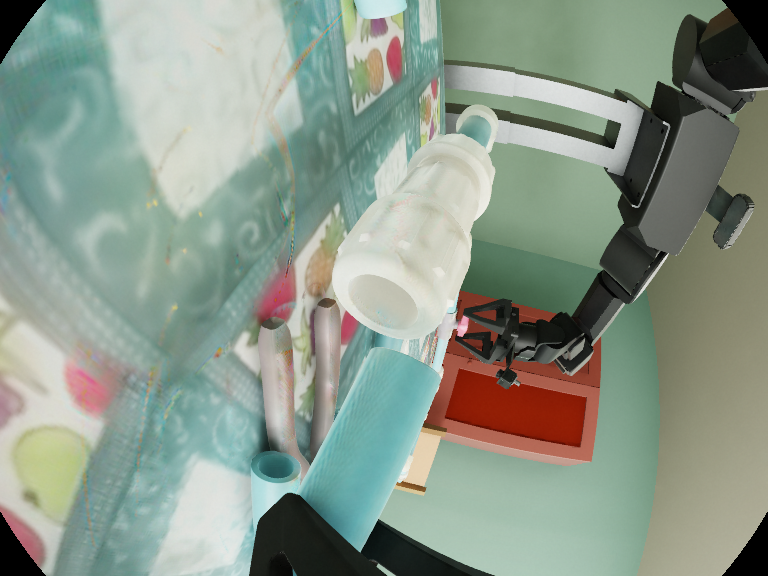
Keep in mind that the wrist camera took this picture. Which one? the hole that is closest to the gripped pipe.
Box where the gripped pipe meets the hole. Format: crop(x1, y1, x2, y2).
crop(280, 180, 650, 550)
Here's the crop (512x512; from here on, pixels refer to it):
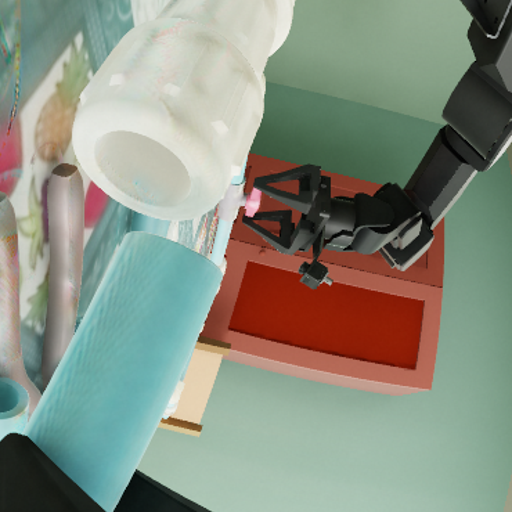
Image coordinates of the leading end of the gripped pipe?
(175, 253)
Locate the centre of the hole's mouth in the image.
(140, 172)
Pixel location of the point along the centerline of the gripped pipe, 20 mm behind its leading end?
(132, 345)
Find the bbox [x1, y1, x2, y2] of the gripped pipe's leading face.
[127, 226, 225, 276]
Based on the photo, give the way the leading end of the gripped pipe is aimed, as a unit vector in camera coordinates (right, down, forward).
[0.42, -0.79, 0.45]
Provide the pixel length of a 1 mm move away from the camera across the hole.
2.7
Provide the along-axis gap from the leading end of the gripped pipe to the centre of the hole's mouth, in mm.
11.7
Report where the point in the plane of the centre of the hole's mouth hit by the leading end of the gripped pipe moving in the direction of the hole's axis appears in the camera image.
(195, 207)
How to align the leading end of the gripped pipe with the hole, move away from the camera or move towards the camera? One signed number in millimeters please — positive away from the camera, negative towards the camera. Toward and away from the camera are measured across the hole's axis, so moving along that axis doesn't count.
-2.6
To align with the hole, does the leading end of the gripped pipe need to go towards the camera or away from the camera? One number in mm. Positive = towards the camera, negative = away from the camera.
2.6
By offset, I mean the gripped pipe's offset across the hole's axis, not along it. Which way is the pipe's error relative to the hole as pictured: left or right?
Right
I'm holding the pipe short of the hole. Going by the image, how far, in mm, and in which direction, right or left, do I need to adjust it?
13.7 mm, left
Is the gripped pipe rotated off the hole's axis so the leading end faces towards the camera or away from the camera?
Towards
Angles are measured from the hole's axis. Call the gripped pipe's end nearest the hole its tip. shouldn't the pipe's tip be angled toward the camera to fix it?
no
